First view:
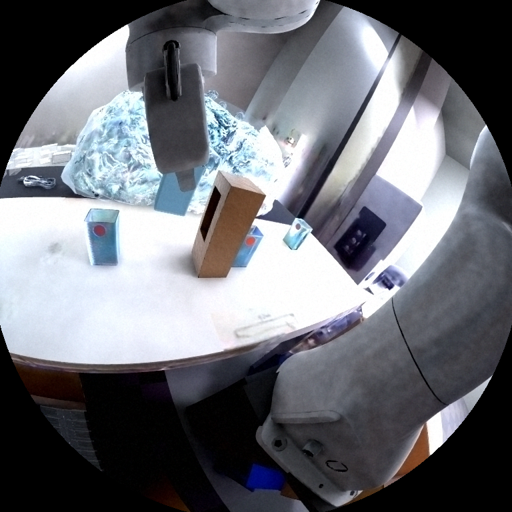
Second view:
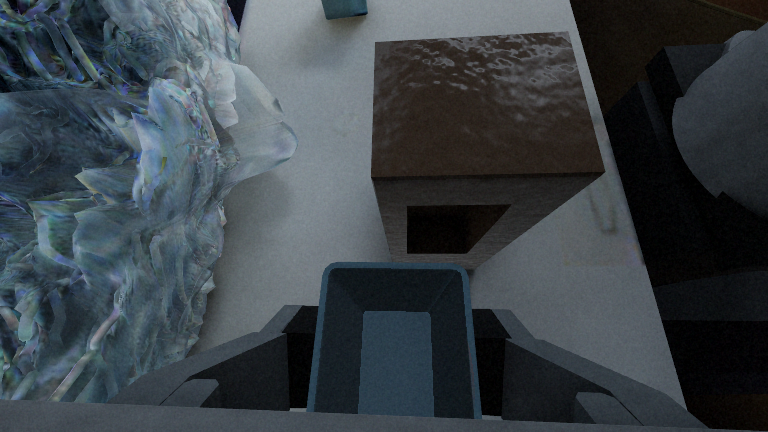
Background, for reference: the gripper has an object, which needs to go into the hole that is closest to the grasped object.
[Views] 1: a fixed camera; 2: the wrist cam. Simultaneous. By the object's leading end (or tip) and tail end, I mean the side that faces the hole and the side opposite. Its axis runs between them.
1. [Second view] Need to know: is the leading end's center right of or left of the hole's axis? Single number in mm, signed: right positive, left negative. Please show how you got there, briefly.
Leading end at (396, 293), hole at (445, 235)
Gap along the axis ≈ 24.7 mm
Pushed straight in, it lands at (396, 218)
Its miss has a component of 48.0 px left
Scale that way ≈ 2.69 px/mm
Offset = 48.0 / 2.69 = 17.8 mm
Answer: -17.8
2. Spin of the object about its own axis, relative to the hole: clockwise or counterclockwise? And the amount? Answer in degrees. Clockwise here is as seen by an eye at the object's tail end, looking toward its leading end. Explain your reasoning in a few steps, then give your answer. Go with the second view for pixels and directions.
Across its leading end, its midline runs from (349, 292) to (443, 294)
Matched to the hole, that would run from (350, 292) to (443, 293)
So it's rolled about 1° clockwise
Answer: Clockwise, 1 degree
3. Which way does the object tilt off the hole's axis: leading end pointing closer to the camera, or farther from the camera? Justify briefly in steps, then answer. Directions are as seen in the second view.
Leading end at (396, 293)
30 mm back along its center line: (395, 405)
If it were straight, that would be at (396, 403)
The difference has a component of 3.2 px closer to the camera
At about 1.04 px/mm, that's 3.2 / 1.04 = 3.1 mm
Its tail end leans asin(3.1 / 30) = 6° that way, so its leading end points farther from the camera
Answer: Farther
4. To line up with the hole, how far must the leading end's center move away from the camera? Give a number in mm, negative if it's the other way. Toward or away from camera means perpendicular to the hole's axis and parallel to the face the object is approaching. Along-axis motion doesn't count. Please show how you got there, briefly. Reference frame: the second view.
The second view: leading end at (396, 293), hole at (445, 235)
The first view: leading end at (193, 188), hole at (209, 214)
Let g be the gap along the axis, d the offset away from the second view's camera, and s the offset to the right in the second view
s ≈ -17.9 mm
In the second view it looks 17.2 mm out along the axis: 0.96 g + 0.26 d + 0.02 s = 17.2
In the first view it looks -29.0 mm across the axis (down is positive): 0.91 d + 0.42 s = -29.0
Solving: g = 24.7 mm, d = -23.6 mm
Answer: 23.6
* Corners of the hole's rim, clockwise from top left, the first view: (215, 185), (221, 195), (204, 243), (199, 229)
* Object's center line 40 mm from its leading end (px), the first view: (163, 180)
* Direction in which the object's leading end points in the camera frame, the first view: [0.77, 0.12, 0.62]
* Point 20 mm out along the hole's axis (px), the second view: (447, 285)
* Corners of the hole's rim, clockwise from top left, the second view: (407, 205), (512, 204), (467, 253), (406, 253)
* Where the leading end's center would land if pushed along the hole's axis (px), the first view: (211, 192)
